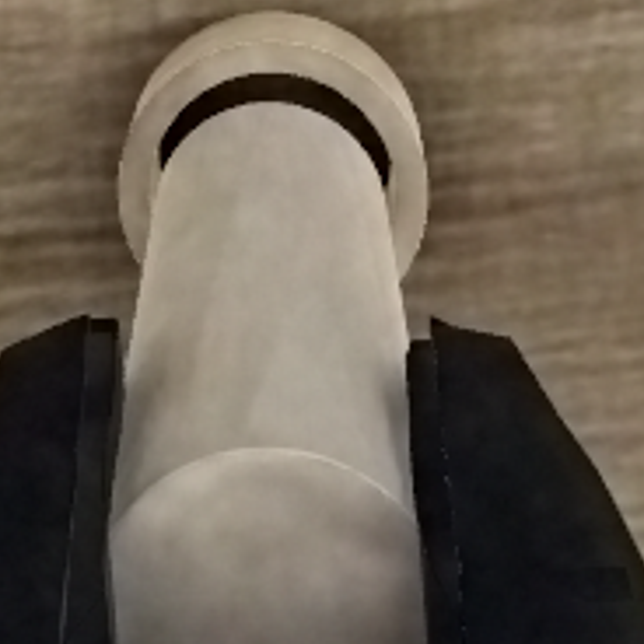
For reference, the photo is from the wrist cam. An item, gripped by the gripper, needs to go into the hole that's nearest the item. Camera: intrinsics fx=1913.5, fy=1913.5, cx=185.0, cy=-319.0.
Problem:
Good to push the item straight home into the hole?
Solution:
Yes. It's lined up and straight, so slide it straight in.

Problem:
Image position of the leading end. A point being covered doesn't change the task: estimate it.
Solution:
[270, 213]

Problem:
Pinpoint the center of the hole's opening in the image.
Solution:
[272, 193]

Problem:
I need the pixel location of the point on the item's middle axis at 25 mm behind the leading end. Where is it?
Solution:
[269, 291]

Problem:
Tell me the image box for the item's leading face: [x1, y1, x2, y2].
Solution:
[155, 100, 386, 325]

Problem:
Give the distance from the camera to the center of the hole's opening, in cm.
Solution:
26.2 cm

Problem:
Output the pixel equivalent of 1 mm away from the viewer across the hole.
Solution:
7.4

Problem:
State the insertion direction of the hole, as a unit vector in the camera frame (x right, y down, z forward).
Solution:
[0.06, -0.08, 0.99]

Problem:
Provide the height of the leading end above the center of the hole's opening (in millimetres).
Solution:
8 mm

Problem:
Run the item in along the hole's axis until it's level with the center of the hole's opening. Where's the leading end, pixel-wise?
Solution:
[271, 192]
